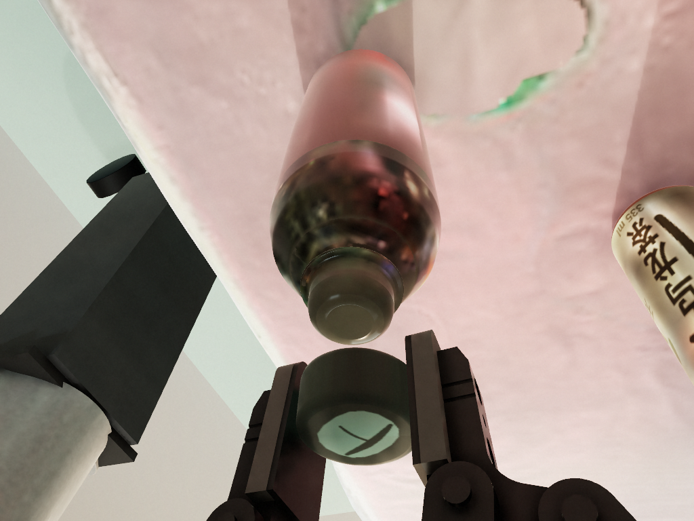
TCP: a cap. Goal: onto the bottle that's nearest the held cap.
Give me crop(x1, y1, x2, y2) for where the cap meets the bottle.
crop(190, 260, 440, 510)
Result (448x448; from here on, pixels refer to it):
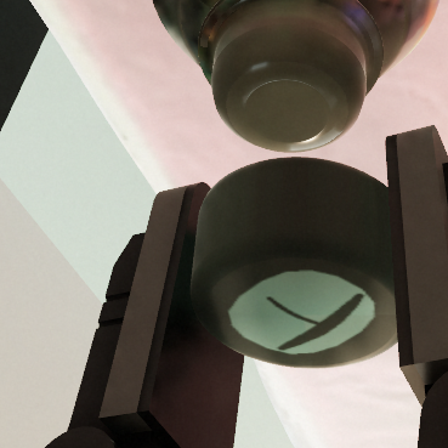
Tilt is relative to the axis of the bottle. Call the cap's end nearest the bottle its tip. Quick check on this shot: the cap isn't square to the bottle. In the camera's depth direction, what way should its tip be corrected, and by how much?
Away from the camera, 2°
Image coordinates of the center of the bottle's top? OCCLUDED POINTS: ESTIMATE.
(286, 111)
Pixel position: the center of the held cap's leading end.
(304, 219)
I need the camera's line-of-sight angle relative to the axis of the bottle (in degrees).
43
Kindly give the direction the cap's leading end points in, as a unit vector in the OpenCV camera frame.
[0.06, -0.60, 0.80]
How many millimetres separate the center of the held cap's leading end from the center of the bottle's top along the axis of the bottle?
22.3 mm
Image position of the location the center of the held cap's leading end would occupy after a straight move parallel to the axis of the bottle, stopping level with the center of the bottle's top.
(311, 111)
